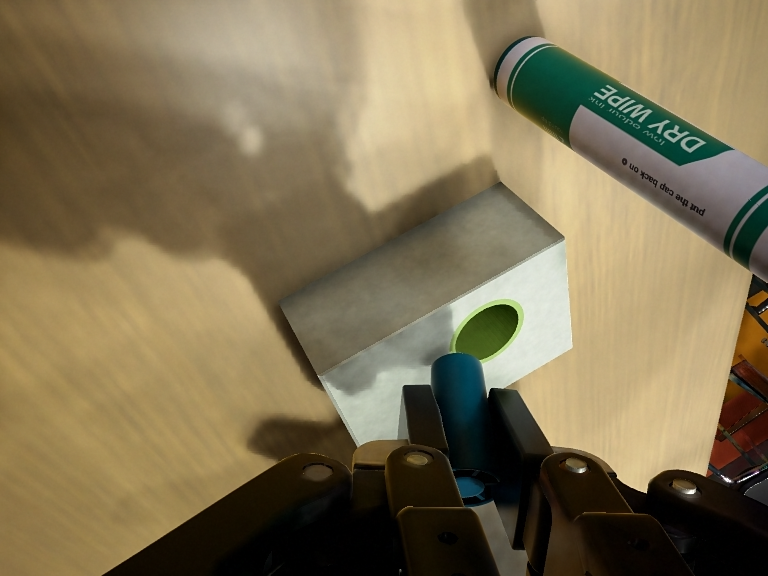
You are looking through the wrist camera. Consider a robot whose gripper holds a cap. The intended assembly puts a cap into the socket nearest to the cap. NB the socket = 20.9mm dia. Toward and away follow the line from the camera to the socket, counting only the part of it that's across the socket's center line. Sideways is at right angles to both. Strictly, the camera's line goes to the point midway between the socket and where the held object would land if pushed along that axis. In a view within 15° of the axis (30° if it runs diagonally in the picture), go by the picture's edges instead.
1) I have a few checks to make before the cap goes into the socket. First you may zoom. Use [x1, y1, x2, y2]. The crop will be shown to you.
[260, 246, 590, 576]
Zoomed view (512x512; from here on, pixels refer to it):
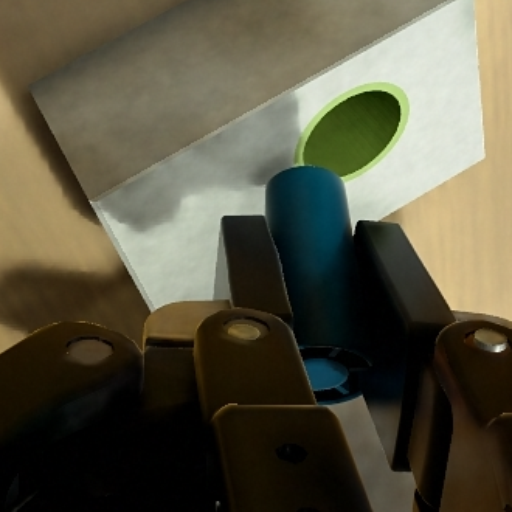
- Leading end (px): (305, 190)
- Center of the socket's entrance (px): (352, 135)
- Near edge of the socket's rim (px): (332, 108)
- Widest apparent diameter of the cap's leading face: 81 px
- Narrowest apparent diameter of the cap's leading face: 51 px
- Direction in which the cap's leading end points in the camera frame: [0.03, -0.70, 0.72]
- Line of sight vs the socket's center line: 55°
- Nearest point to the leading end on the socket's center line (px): (375, 162)
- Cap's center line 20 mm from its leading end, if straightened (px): (368, 274)
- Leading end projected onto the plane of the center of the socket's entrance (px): (283, 161)
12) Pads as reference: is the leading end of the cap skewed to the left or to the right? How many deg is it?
2° right
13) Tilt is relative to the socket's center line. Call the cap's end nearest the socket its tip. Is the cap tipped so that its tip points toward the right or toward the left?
Its tip points toward the right.
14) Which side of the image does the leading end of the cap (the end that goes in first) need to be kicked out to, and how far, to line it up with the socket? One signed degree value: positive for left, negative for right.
25°
